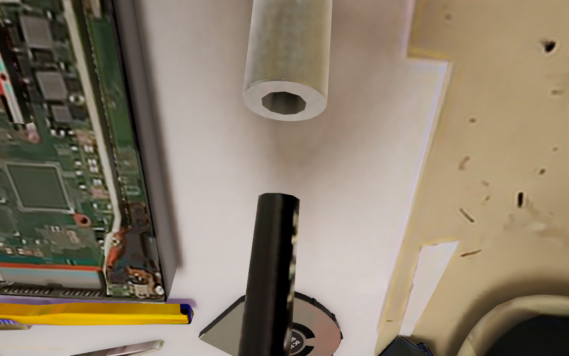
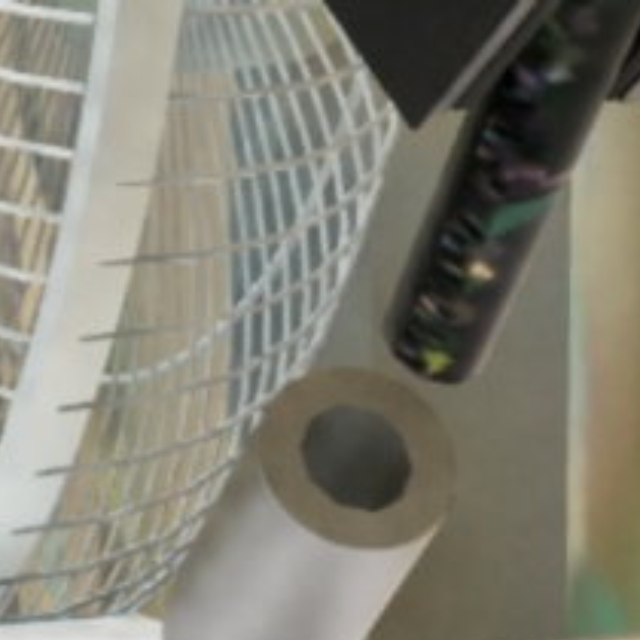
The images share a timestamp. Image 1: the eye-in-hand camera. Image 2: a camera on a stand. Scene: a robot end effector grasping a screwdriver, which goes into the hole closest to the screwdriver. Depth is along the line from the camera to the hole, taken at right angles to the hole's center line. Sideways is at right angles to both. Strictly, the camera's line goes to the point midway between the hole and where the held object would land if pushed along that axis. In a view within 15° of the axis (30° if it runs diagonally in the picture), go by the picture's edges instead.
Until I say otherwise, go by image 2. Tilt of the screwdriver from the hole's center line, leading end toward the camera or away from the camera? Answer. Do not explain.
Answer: Toward

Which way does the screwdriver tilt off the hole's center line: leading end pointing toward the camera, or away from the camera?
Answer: Toward

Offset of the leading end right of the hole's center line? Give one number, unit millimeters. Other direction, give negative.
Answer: 0

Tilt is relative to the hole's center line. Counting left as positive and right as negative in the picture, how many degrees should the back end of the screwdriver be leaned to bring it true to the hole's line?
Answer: -5°

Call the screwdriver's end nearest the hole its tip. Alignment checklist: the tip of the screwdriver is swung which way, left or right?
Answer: right

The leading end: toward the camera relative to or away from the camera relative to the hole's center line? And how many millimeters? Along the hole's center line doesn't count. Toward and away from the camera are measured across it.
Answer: 1 mm away

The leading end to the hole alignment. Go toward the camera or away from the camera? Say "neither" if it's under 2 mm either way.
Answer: neither
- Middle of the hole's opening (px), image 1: [284, 104]
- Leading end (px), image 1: [279, 198]
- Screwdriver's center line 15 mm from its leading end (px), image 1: [273, 268]
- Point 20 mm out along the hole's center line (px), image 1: [277, 185]
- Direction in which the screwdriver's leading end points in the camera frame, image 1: [0.09, -0.96, 0.28]
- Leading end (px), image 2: [433, 340]
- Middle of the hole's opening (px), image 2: [358, 457]
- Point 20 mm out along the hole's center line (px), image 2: [417, 358]
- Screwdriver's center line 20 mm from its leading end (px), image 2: [491, 209]
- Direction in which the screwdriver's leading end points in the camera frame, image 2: [-0.19, 0.52, 0.83]
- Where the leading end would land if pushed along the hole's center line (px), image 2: [364, 454]
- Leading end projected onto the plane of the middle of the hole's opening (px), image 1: [287, 104]
